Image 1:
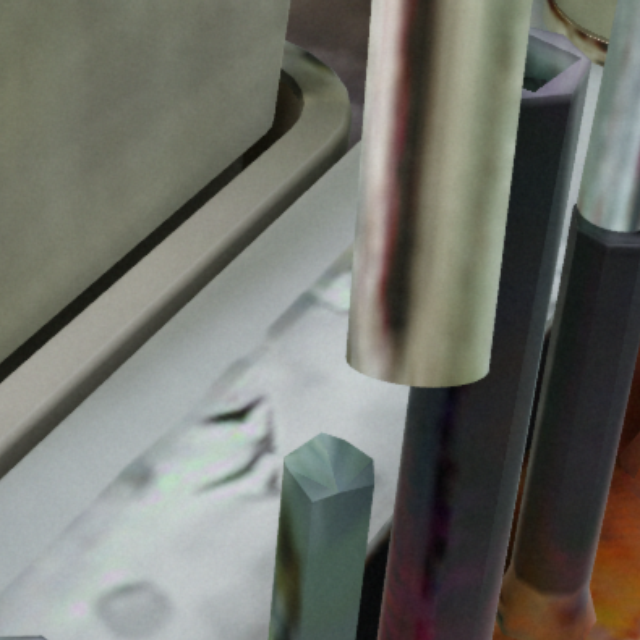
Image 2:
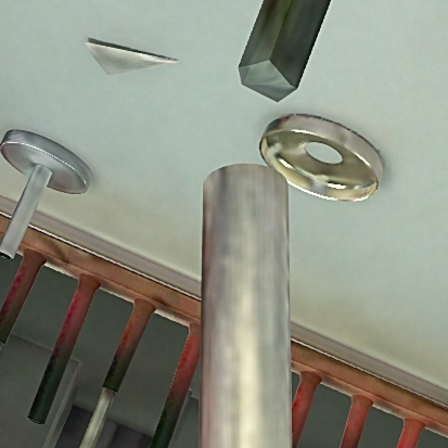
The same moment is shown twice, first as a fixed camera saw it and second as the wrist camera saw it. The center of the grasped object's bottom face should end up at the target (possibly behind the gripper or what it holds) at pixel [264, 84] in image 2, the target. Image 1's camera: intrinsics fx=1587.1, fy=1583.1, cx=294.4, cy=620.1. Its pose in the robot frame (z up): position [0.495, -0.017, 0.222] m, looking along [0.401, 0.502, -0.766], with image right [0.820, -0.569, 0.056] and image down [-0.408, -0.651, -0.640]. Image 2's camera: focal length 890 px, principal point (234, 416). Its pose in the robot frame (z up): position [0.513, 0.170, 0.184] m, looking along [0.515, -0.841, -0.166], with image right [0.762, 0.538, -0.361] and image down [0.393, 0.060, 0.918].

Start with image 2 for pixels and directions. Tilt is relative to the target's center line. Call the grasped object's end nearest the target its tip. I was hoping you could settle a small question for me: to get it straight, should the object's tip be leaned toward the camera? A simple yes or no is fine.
Yes

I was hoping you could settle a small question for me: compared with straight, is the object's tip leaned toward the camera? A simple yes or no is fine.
No

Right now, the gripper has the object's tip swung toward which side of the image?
Left

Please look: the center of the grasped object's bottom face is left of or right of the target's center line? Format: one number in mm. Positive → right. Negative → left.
3.1

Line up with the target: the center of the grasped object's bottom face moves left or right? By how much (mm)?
3.1 mm left

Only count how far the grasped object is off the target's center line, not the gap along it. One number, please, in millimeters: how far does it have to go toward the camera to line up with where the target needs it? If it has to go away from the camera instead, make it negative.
+5.8 mm
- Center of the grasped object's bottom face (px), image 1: (417, 362)
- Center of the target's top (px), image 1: (330, 463)
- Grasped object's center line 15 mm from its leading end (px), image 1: (434, 187)
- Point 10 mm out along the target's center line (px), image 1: (338, 381)
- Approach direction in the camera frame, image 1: [-0.06, 0.64, 0.77]
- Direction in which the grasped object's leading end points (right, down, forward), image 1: [-0.06, 0.88, 0.47]
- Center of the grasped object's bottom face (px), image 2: (245, 187)
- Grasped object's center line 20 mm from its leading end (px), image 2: (245, 314)
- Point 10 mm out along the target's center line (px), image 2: (239, 145)
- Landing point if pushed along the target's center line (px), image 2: (276, 112)
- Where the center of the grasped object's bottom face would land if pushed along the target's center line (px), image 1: (401, 467)
